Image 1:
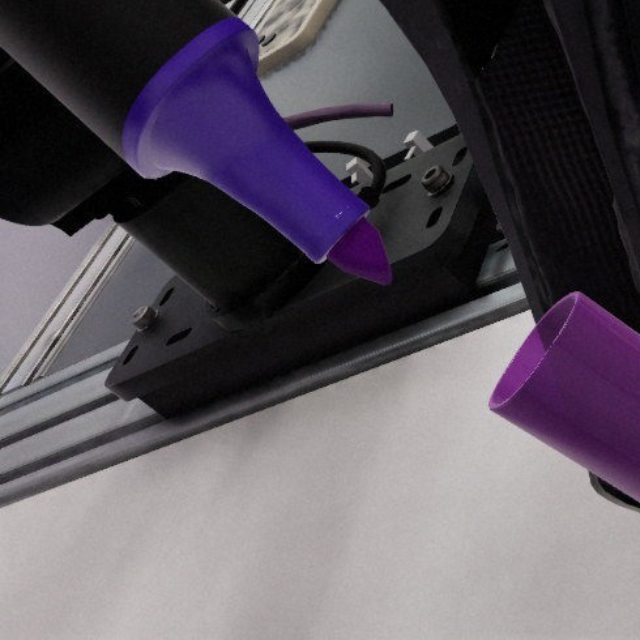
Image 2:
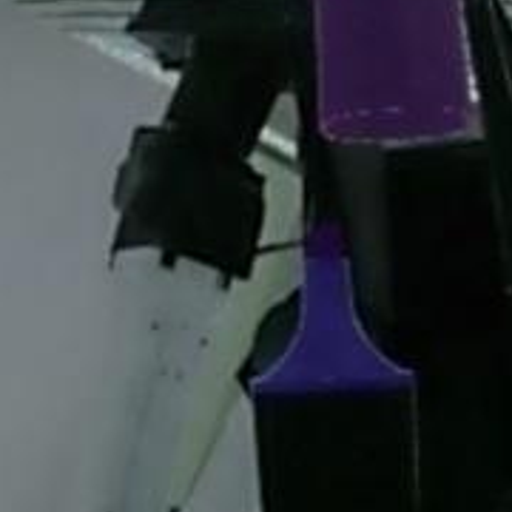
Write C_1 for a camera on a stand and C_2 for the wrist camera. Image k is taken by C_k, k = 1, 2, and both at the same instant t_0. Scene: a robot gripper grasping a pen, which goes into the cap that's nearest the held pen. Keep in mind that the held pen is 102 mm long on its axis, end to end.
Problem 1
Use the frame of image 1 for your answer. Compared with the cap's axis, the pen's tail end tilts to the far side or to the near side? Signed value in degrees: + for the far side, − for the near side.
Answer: 1
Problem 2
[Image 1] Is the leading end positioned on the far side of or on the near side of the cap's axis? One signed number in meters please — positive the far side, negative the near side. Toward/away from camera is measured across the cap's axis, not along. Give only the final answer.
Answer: -0.014
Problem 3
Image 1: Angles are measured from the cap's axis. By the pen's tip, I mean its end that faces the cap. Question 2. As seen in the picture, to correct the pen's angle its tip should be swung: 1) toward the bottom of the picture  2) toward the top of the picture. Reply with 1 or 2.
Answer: 2
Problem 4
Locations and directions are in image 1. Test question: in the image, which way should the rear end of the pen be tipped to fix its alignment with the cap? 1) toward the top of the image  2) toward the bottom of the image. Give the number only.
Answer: 2
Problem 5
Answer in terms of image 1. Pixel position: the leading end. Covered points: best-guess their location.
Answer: (392, 279)
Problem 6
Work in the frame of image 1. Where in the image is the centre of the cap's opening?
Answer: (531, 350)
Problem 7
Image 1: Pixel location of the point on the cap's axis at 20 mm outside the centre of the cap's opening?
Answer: (388, 256)
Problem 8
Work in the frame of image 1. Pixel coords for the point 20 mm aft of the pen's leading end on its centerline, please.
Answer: (245, 149)
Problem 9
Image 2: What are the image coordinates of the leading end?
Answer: (323, 221)
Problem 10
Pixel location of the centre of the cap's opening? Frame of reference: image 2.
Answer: (396, 125)
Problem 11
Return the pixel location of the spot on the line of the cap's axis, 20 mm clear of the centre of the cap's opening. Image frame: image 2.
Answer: (404, 234)
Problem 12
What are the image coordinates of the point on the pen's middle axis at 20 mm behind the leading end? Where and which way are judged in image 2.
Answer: (330, 340)
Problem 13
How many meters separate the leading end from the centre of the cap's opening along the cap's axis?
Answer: 0.018 m
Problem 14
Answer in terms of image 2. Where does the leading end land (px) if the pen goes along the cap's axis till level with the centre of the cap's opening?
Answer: (318, 122)
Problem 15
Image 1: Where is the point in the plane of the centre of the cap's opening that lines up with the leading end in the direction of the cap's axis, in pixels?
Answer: (534, 372)
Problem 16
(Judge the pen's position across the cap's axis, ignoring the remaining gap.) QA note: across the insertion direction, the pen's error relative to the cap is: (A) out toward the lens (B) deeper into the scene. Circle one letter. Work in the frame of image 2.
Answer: A
